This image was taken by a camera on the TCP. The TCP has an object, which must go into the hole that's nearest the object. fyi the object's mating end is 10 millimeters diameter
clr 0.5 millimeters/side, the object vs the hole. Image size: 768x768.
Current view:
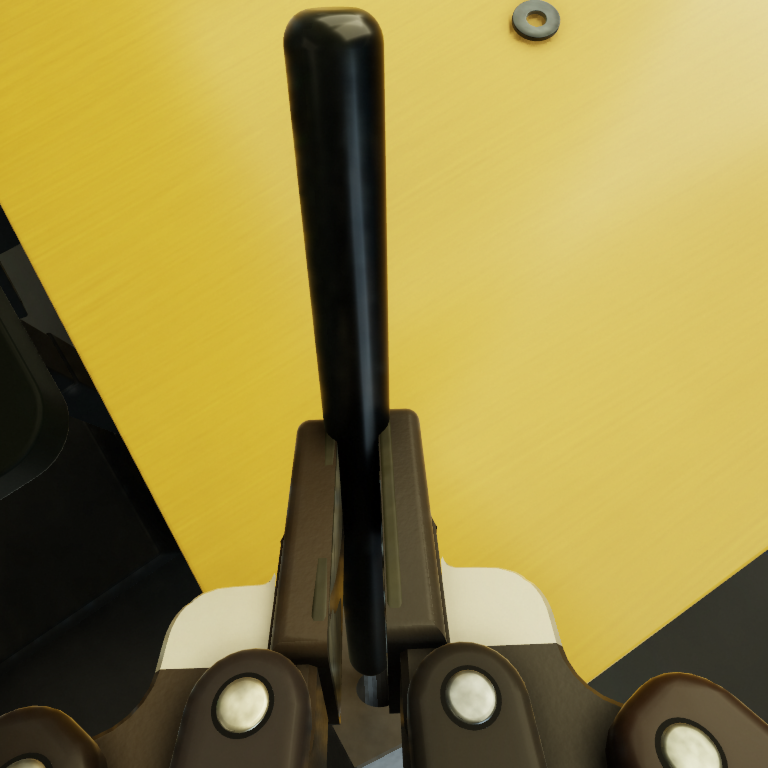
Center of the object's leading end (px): (371, 658)
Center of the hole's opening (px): (380, 687)
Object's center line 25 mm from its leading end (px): (367, 595)
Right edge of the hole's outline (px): (404, 685)
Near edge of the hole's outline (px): (381, 707)
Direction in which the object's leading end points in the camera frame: [0.02, 0.80, 0.60]
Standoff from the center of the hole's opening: 6.3 mm
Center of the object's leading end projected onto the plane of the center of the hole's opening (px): (372, 681)

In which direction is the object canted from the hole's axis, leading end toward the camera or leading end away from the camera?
Away

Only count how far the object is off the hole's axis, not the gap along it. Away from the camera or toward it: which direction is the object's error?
Away from the camera.

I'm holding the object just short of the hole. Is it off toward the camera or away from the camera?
It's off away from the camera.

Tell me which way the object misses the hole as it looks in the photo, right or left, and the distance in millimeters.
Left, 1.7 millimeters
